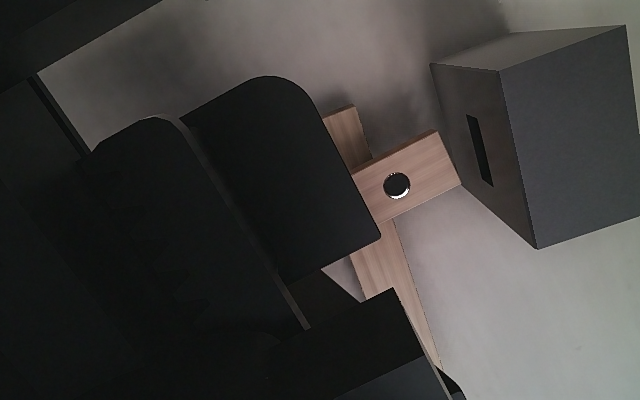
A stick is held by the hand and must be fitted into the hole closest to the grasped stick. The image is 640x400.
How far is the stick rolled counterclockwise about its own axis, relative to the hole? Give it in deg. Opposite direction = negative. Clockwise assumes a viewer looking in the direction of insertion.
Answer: 4
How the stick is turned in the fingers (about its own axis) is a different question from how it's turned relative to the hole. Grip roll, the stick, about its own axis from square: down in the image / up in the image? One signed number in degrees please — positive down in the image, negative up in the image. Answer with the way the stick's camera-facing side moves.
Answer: -3
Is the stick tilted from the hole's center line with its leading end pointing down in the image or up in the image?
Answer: up
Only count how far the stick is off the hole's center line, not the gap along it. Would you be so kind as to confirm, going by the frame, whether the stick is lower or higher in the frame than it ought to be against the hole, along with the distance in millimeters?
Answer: Higher, 1.8 mm
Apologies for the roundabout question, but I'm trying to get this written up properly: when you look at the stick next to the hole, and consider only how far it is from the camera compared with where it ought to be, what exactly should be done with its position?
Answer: Move it closer to the camera
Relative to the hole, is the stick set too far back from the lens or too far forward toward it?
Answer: Too far back from the lens, 12.9 mm.
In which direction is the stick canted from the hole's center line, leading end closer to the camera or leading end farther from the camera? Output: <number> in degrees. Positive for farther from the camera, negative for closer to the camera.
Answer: -1
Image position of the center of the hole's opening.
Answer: [479, 150]
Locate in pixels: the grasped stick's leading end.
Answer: [447, 155]
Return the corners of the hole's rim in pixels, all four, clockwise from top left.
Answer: [465, 113], [477, 118], [494, 188], [482, 179]
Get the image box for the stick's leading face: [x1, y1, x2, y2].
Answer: [432, 127, 462, 183]
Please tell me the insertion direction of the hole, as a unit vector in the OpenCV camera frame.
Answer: [0.94, -0.33, -0.08]
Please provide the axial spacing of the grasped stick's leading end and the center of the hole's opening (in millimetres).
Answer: 5.6
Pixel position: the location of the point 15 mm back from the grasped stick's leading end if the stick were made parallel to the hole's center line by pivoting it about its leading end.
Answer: [398, 172]
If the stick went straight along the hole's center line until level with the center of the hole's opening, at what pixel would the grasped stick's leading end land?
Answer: [465, 148]
